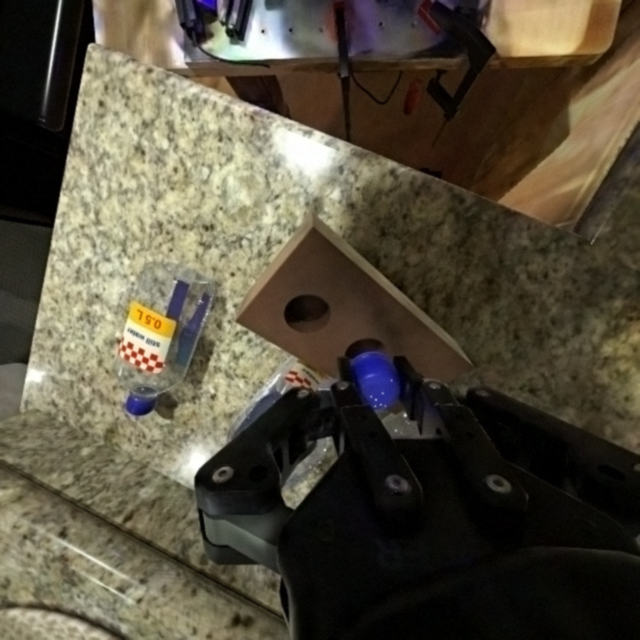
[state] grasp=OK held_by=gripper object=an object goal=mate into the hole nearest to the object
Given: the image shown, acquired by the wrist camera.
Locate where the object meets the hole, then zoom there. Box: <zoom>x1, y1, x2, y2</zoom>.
<zoom>290, 270, 440, 420</zoom>
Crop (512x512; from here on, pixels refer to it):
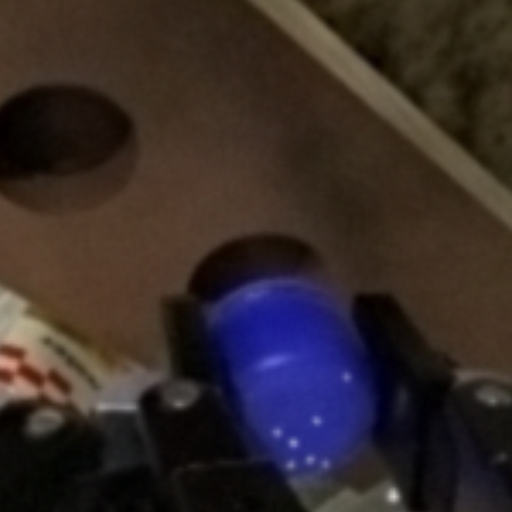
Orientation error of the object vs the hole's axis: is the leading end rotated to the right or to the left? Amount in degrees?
0°
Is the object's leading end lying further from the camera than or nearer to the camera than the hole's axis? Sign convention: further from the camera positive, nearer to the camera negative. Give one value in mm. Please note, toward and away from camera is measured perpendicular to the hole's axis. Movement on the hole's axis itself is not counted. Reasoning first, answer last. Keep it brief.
Leading end at [271, 338], hole at [257, 287]
Gap along the axis ≈ 30.2 mm
Pushed straight in, it lands at [244, 236]
Its miss has a component of 53.5 px nearer to the camera
Scale that way ≈ 3.31 px/mm
Offset = 53.5 / 3.31 = 16.2 mm
So: -16.2
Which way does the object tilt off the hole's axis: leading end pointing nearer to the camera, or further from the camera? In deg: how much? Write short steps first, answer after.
If it were straight, the object would be seen about 48° from end-on
It's seen about 40° from end-on
Its tail end leans 48 - 40 = 8° nearer to the camera, so its leading end points further from the camera
So: further, 8°
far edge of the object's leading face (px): [286, 394]
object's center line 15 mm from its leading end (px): [286, 392]
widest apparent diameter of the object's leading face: 154 px
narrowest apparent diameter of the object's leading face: 119 px
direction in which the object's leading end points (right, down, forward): [0.00, -0.46, 0.89]
